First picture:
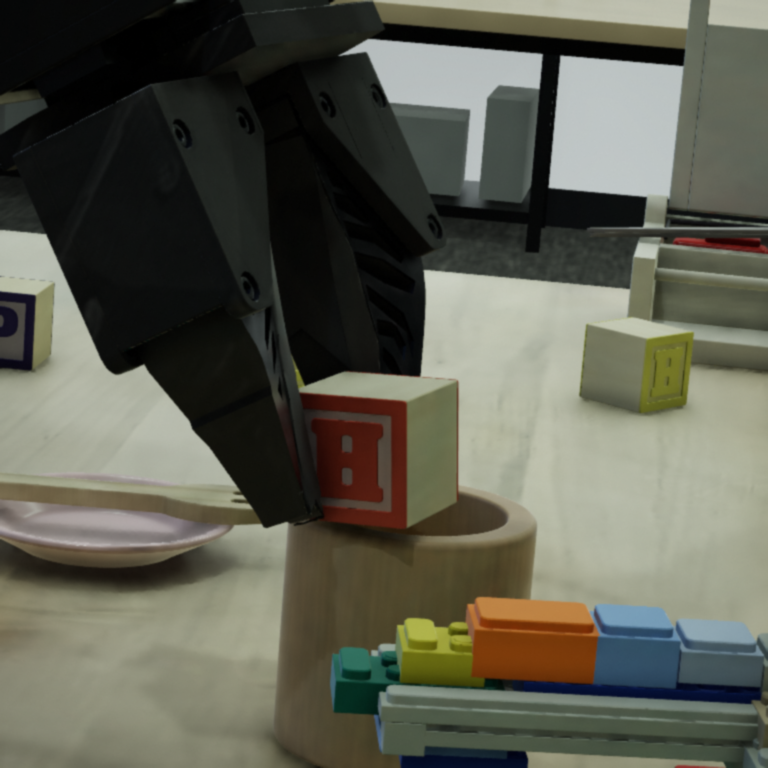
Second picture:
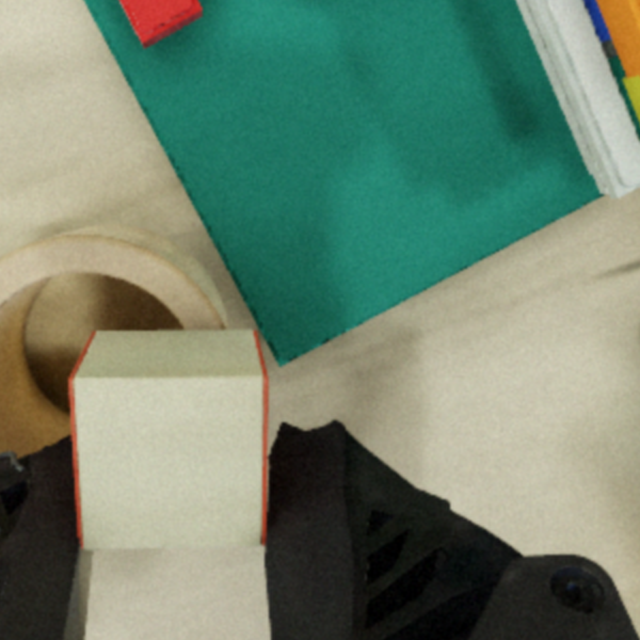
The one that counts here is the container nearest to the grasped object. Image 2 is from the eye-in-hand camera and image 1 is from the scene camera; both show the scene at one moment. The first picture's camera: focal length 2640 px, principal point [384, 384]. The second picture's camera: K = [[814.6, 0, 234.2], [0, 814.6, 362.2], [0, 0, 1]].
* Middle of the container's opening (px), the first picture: [413, 508]
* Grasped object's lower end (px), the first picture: [374, 509]
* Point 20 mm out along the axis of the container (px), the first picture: [420, 426]
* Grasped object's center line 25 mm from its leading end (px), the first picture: [374, 402]
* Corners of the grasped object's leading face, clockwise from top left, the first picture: [288, 517], [345, 491], [458, 502], [405, 529]
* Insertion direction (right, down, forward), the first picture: [-0.08, 0.97, 0.22]
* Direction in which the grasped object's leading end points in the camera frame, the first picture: [0.00, 0.98, 0.18]
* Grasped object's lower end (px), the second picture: [176, 403]
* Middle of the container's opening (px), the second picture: [86, 388]
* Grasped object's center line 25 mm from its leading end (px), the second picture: [171, 456]
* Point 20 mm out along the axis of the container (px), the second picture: [69, 416]
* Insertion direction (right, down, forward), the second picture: [-0.04, -0.20, 0.98]
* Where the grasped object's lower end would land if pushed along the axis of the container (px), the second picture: [176, 399]
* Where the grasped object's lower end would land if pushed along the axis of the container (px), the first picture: [373, 522]
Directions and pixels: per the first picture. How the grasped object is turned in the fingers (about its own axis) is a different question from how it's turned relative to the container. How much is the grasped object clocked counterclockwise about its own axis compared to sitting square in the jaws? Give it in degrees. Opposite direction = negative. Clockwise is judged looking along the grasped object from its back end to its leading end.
-1
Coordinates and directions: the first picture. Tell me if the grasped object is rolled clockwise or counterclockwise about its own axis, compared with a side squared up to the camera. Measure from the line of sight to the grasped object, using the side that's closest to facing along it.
Clockwise
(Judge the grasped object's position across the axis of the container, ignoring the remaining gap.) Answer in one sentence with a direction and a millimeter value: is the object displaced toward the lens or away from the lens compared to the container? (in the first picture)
It is displaced 15.0 mm toward the lens.
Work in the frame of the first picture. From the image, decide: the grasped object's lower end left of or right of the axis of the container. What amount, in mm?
Left, 9.0 mm
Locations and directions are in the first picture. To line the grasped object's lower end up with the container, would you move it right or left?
Right
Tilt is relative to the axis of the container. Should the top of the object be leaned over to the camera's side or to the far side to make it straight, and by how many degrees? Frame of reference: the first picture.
To the camera's side, 2 degrees.
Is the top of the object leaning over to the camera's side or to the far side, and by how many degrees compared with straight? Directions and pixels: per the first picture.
To the far side, 2 degrees.
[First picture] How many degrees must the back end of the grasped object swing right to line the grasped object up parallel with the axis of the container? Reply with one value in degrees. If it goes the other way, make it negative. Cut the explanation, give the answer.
5
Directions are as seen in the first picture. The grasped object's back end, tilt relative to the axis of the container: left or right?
Left
